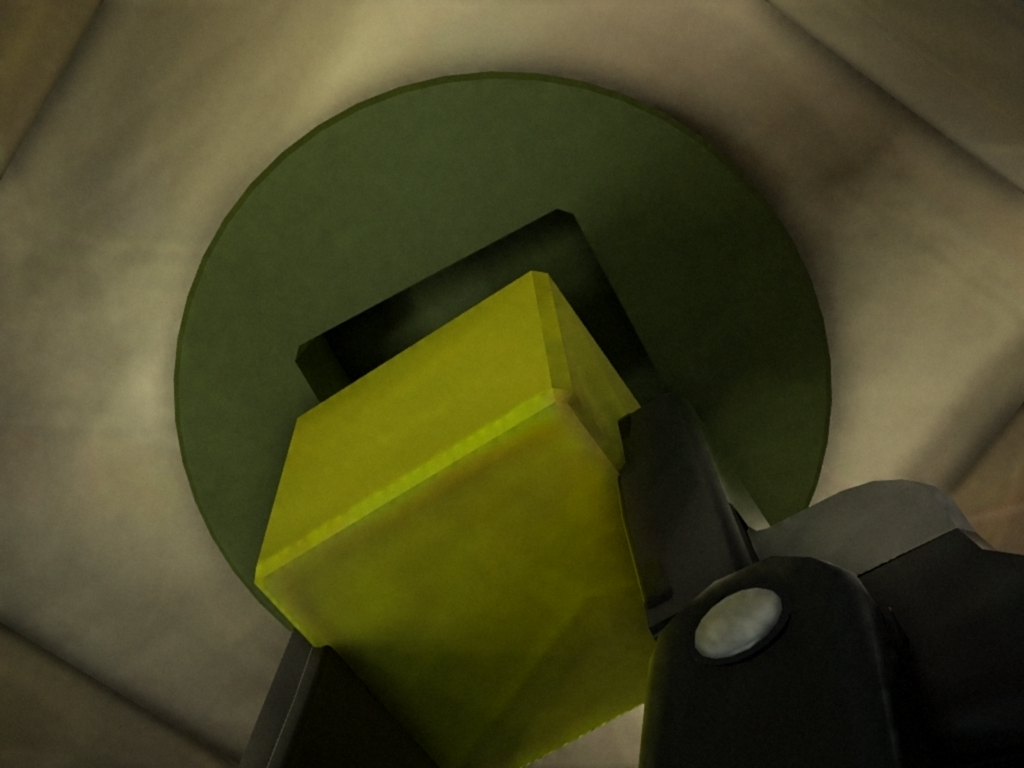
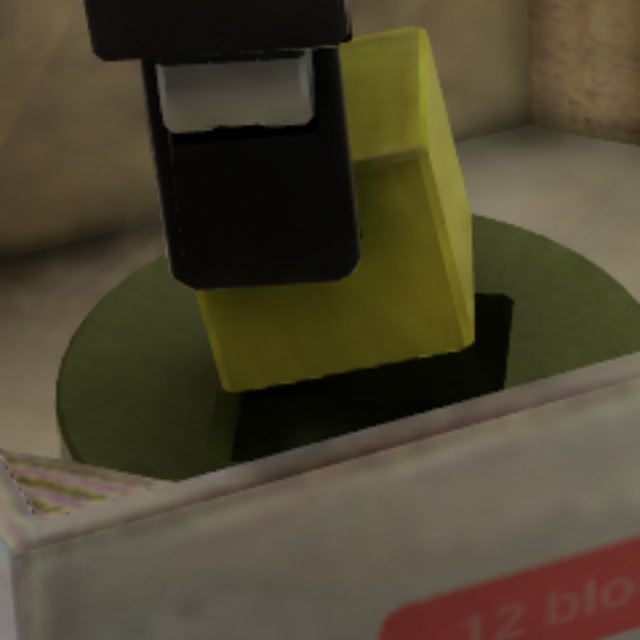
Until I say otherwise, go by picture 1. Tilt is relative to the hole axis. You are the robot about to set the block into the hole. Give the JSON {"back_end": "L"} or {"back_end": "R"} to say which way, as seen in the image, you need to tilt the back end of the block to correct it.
{"back_end": "L"}

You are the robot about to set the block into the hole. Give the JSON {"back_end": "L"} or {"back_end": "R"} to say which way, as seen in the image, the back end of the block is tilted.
{"back_end": "R"}

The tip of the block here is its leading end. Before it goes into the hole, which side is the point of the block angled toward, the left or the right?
It's angled toward the left.

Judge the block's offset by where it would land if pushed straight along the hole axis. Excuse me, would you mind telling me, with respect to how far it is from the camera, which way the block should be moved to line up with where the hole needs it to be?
Nearer the camera

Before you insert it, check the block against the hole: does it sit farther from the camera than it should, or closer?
Farther

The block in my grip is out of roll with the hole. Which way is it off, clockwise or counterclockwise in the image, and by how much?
Counterclockwise, by 5.4°.

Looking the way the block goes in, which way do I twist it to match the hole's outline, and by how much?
Clockwise, 5.4°

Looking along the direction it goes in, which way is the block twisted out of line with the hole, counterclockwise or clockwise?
It's twisted 5.4° counterclockwise out of line.

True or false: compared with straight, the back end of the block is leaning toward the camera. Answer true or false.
false

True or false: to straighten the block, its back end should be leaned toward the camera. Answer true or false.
true
